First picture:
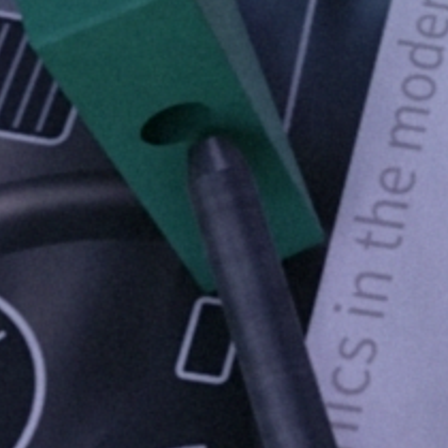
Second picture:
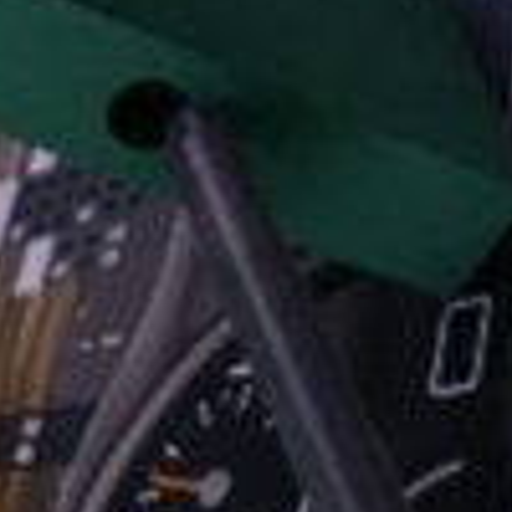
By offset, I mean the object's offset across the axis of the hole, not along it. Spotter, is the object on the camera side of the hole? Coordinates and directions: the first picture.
No
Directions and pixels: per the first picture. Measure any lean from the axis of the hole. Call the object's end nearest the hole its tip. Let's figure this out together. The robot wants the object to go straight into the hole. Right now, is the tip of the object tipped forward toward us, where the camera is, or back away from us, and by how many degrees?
Forward toward us, 14 degrees.
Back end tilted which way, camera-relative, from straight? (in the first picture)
Away from the camera.
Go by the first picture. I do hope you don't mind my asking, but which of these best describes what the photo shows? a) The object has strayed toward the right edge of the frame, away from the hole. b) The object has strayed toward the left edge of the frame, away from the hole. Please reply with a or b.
a
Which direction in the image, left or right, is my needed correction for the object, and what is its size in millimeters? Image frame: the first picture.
Left, 2.0 mm
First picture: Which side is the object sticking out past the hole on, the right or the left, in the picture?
right
